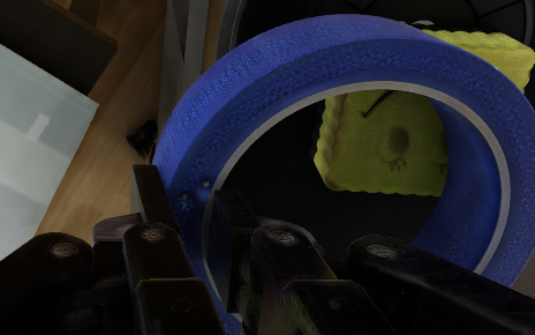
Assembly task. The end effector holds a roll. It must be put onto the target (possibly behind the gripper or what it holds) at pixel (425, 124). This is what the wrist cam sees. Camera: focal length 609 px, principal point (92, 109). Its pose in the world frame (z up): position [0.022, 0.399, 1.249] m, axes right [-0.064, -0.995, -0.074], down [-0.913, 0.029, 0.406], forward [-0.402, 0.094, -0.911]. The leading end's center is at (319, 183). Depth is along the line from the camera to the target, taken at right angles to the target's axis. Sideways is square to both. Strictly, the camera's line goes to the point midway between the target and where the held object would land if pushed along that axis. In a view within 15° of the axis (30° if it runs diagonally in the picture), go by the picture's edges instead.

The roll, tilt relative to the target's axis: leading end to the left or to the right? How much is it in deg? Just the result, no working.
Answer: Left, 6 deg
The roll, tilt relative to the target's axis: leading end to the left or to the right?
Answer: Left
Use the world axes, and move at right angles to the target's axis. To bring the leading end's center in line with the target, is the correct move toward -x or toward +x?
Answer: +x
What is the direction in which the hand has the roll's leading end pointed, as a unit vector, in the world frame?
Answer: [-0.04, 0.11, -0.99]
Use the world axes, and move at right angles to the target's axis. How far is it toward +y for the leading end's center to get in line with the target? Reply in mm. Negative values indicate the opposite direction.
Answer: -31.6
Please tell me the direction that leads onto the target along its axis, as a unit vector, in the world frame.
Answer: [0.00, 0.00, -1.00]
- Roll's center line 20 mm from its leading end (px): (347, 219)
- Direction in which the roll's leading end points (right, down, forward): [-0.03, -0.36, 0.93]
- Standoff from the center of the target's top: 8.5 mm
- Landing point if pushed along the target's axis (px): (312, 169)
